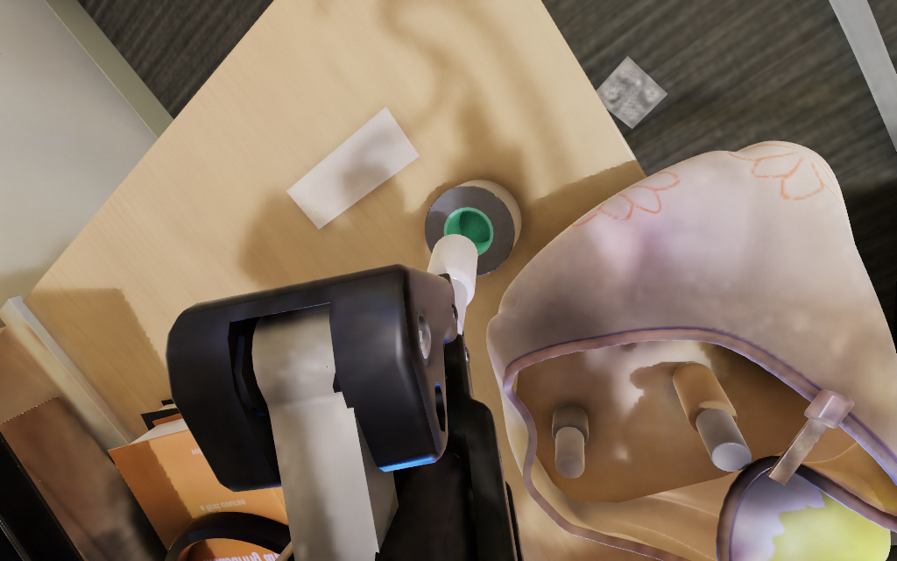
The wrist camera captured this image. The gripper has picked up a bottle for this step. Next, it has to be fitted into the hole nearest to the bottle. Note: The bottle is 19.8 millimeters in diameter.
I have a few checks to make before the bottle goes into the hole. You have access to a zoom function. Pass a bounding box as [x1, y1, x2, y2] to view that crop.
[400, 140, 550, 290]
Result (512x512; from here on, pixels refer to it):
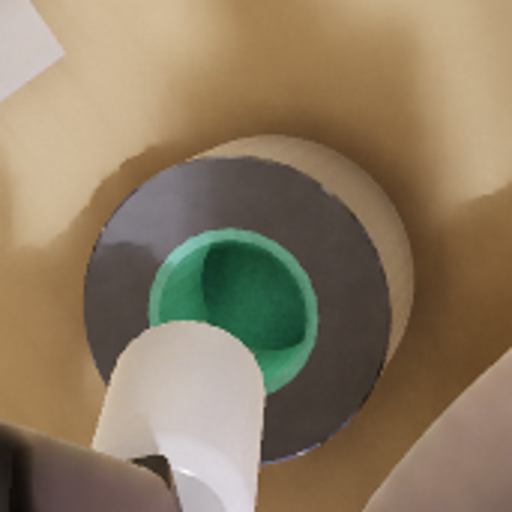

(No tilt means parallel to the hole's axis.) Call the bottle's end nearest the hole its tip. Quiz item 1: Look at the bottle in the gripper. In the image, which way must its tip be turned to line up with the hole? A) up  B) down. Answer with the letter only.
B

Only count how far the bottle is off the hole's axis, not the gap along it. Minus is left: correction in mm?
-8.3 mm

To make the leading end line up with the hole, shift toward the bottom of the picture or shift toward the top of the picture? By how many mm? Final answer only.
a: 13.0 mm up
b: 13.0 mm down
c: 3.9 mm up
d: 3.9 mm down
d

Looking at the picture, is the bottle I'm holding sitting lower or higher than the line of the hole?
higher

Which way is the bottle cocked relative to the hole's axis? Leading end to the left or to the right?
Left

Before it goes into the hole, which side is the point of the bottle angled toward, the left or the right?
It's angled toward the left.
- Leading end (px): [188, 386]
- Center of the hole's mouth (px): [231, 316]
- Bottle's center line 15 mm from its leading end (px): [178, 443]
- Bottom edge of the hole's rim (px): [230, 389]
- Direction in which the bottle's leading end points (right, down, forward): [0.10, -0.51, 0.85]
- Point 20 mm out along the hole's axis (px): [202, 342]
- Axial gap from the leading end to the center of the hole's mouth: 60.1 mm
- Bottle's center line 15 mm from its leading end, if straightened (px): [157, 418]
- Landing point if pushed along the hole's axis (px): [280, 296]
